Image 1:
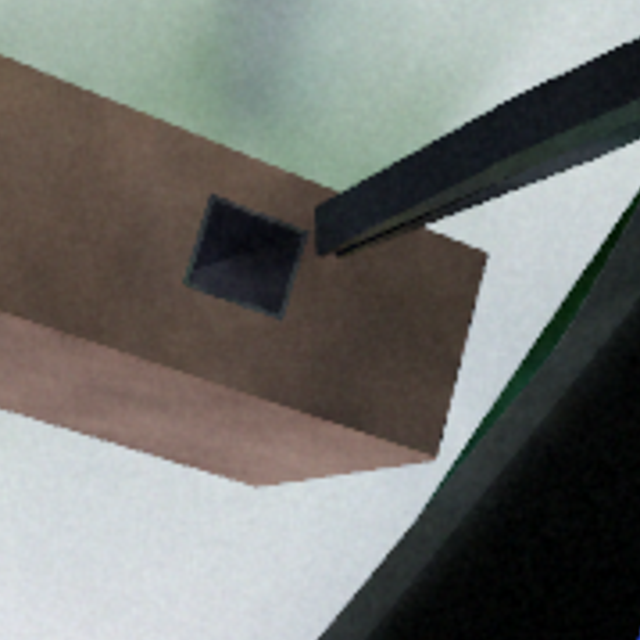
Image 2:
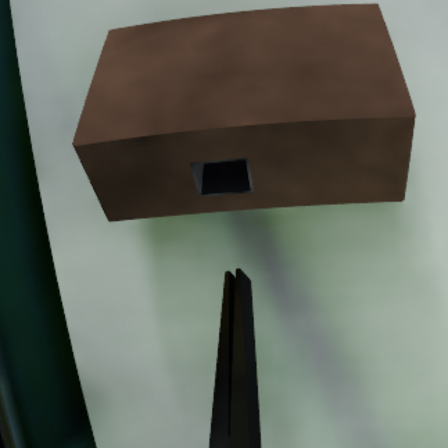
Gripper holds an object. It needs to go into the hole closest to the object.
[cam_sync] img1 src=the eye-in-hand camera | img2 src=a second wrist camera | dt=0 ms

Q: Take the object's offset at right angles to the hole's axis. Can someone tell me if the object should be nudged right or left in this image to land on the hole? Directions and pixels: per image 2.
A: It should be nudged left.
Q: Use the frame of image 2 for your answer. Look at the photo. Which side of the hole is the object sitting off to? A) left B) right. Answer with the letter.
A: B
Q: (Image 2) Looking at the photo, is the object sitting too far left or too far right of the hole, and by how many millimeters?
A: Too far right, 3.5 mm
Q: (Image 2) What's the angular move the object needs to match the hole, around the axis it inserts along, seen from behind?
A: 17 degrees clockwise
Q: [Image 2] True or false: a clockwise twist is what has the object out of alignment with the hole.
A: False
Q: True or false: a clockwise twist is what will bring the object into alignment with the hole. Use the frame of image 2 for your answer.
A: True
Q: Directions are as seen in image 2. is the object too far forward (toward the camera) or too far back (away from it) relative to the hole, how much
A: too far forward, 3.8 mm
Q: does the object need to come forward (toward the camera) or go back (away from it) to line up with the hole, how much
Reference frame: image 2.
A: back, 3.8 mm
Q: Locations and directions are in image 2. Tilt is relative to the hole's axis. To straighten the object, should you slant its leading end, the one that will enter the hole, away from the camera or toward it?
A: away
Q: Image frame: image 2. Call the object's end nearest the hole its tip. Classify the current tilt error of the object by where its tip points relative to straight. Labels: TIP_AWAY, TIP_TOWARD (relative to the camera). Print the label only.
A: TIP_TOWARD
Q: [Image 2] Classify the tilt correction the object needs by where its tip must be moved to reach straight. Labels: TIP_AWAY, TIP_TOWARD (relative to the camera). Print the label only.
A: TIP_AWAY
